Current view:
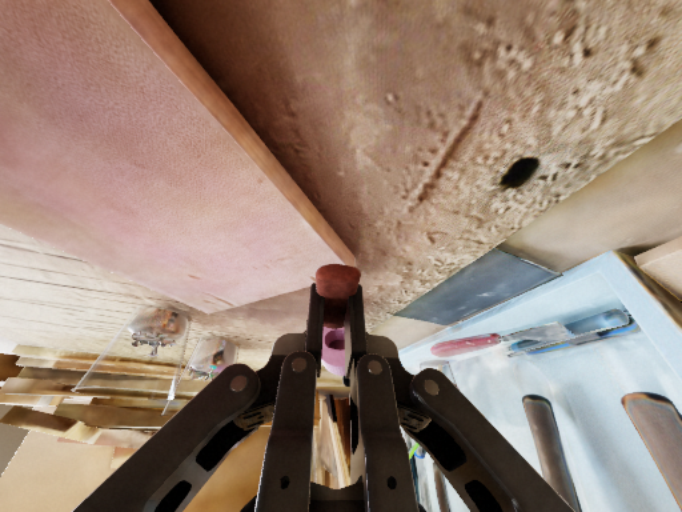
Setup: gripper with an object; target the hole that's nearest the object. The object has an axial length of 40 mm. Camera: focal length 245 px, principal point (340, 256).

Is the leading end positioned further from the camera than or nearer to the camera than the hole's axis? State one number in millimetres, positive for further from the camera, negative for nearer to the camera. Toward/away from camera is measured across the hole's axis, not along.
-8.1

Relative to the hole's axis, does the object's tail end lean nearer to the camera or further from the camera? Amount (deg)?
Further, 6.0°

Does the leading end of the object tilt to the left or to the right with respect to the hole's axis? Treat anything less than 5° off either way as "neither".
Left

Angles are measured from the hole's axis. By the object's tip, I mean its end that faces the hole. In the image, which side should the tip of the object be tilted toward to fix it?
Right
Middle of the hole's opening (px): (339, 339)
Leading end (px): (333, 319)
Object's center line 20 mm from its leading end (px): (335, 298)
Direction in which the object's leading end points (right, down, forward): [-0.08, 0.70, 0.71]
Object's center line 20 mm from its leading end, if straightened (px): (329, 303)
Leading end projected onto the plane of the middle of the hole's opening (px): (340, 350)
